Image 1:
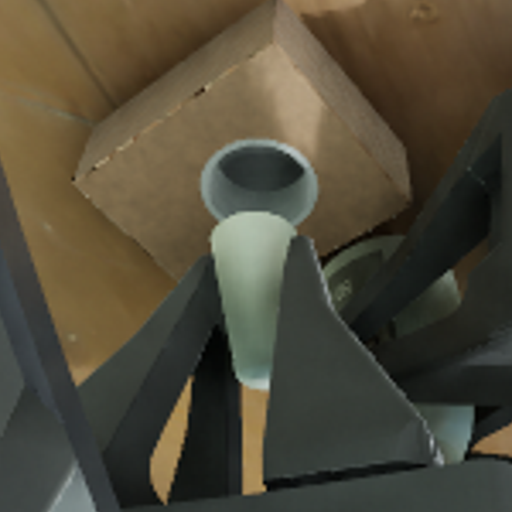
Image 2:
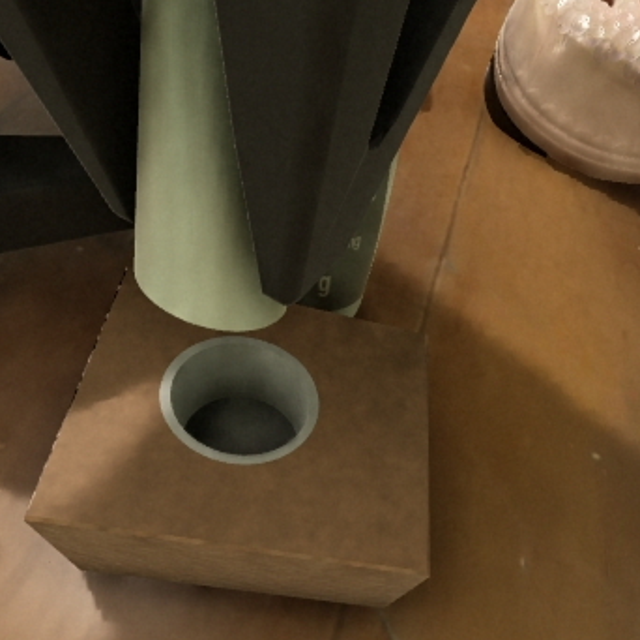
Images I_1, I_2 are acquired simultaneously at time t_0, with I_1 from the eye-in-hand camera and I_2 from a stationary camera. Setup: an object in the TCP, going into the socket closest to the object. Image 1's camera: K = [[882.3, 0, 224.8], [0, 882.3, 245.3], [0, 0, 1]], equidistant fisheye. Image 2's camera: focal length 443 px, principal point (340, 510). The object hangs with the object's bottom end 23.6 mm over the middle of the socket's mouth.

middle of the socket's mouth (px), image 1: (259, 188)
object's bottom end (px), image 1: (254, 238)
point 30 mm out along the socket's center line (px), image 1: (250, 276)
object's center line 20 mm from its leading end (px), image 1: (255, 322)
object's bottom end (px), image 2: (214, 286)
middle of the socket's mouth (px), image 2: (242, 396)
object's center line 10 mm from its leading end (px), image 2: (223, 191)
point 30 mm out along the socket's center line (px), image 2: (245, 222)
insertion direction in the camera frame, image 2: [-0.21, 0.40, 0.89]
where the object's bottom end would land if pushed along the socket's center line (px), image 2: (221, 408)
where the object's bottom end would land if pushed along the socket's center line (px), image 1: (260, 172)
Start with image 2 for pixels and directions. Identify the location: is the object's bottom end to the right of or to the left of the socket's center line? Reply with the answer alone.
left
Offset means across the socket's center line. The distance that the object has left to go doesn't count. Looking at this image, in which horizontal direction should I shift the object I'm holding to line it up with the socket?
To the right.
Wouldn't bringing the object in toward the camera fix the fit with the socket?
No
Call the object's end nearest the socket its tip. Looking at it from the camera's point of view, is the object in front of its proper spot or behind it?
front
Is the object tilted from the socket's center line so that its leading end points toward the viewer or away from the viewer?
toward
